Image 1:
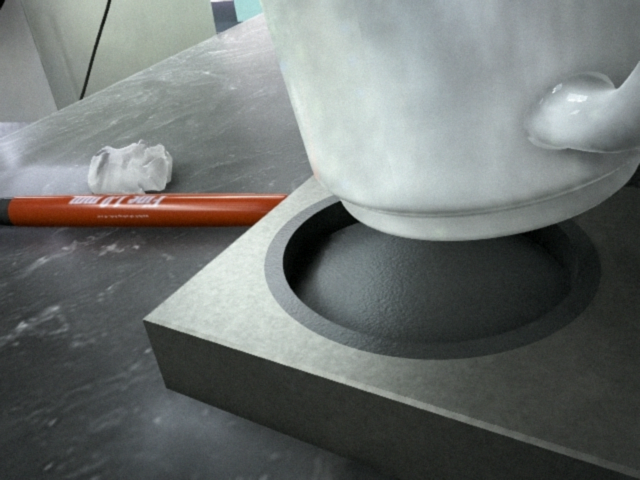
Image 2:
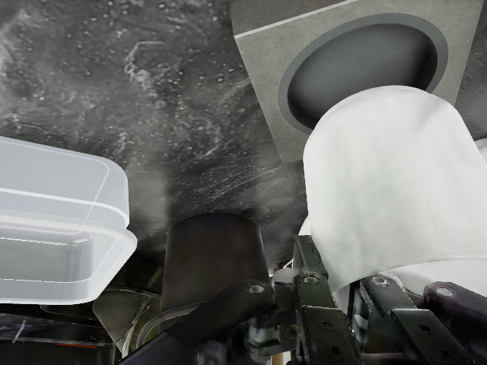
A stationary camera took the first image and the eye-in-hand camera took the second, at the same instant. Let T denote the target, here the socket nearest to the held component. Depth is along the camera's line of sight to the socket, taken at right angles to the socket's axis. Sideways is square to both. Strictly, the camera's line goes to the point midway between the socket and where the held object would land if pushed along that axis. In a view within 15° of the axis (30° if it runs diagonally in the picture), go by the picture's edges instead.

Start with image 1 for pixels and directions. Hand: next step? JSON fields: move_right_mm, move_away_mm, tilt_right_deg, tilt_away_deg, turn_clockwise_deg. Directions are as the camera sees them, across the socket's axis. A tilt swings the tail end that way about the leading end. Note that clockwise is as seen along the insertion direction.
{"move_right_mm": -13.1, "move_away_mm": 1.8, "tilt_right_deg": 9, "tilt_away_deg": 1, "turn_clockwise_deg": 0}
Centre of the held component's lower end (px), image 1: [477, 168]
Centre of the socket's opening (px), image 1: [422, 246]
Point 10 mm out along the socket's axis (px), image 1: [422, 214]
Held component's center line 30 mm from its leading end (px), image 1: [461, 41]
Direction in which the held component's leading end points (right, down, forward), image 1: [0.26, 0.84, 0.48]
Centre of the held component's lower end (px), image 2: [375, 136]
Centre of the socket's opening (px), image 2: [359, 87]
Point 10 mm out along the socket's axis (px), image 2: [364, 101]
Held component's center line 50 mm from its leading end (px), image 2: [398, 216]
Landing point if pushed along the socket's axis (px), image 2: [363, 102]
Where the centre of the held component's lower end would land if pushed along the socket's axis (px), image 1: [472, 251]
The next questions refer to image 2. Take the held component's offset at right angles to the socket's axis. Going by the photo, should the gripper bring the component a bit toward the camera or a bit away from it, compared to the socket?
A bit toward the camera, 13.2 mm.
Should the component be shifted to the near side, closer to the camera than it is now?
Yes
